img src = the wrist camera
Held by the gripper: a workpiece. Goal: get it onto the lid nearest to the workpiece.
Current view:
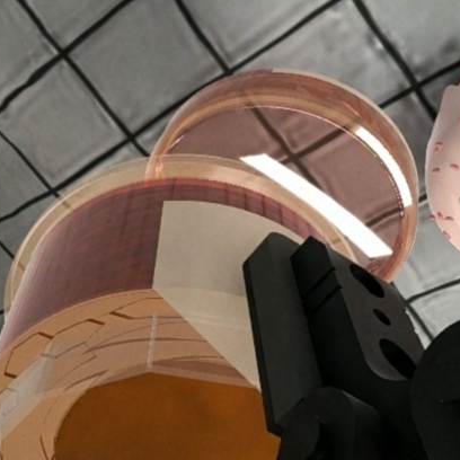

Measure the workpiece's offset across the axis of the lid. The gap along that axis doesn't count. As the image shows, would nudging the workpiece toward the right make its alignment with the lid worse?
No
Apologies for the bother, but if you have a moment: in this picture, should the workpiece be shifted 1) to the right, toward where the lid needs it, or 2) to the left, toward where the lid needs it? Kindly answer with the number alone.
1
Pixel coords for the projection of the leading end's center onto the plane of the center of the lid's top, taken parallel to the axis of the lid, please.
(218,227)
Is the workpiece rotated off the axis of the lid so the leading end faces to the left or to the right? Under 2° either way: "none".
Left
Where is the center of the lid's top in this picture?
(272,220)
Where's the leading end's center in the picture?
(186,310)
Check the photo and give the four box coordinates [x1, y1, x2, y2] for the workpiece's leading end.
[14, 150, 361, 436]
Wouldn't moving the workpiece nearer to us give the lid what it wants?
Yes
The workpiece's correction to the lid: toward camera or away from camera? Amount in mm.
Toward camera, 8.2 mm.
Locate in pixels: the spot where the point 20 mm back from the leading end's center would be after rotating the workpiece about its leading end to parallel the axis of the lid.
(161,371)
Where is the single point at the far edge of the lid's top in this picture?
(237,314)
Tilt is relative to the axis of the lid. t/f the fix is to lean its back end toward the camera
false
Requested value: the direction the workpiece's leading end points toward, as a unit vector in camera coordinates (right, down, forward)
[0.04, -0.45, 0.89]
